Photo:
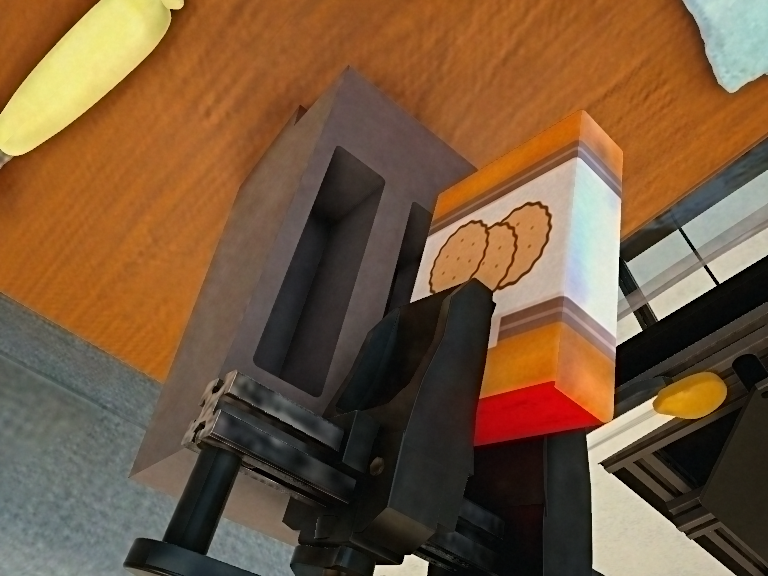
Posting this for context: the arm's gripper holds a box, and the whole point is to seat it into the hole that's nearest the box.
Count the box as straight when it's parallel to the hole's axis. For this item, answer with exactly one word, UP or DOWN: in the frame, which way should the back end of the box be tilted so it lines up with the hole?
UP
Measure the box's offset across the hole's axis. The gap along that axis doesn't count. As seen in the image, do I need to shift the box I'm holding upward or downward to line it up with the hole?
upward
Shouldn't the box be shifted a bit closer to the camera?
No
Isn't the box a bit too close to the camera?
Yes
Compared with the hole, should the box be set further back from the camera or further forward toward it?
Further back
